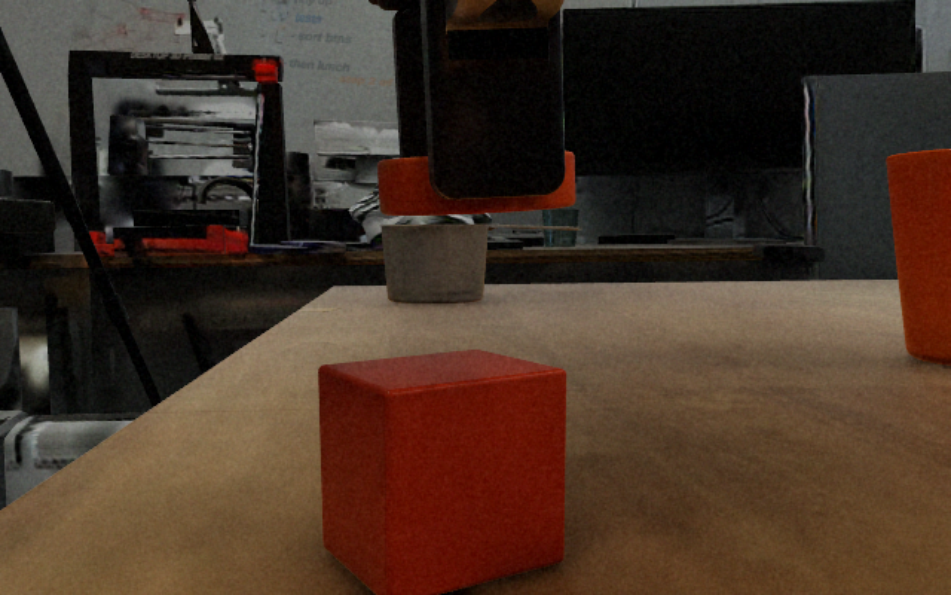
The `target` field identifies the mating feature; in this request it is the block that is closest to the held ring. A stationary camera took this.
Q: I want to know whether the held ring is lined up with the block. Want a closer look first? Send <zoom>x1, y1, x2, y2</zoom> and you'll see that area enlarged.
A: <zoom>210, 0, 750, 540</zoom>
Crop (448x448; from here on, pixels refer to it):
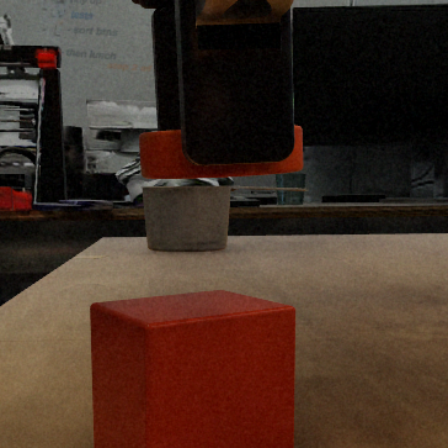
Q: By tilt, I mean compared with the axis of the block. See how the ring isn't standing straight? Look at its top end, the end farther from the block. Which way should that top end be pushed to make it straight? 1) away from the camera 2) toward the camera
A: 1
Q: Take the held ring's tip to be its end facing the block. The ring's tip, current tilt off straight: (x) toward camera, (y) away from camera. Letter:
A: y
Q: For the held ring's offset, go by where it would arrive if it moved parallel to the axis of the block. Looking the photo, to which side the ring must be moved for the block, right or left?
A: Left
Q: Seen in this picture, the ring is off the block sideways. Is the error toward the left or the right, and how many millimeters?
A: Toward the right, 7 mm
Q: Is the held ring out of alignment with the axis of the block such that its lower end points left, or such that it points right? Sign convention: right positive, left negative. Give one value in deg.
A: 2
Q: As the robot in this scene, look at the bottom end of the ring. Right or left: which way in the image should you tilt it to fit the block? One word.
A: left
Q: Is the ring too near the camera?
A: No
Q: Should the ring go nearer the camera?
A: Yes
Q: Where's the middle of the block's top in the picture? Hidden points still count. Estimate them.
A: (190, 303)
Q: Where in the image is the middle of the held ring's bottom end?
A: (222, 174)
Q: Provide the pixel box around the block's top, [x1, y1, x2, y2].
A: [87, 288, 298, 322]
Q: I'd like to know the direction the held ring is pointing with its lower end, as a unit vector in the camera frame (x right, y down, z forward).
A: [0.05, 0.99, 0.14]
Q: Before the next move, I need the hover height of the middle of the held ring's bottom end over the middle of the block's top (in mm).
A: 26 mm
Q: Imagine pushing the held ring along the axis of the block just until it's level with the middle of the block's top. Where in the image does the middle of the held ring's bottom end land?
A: (223, 288)
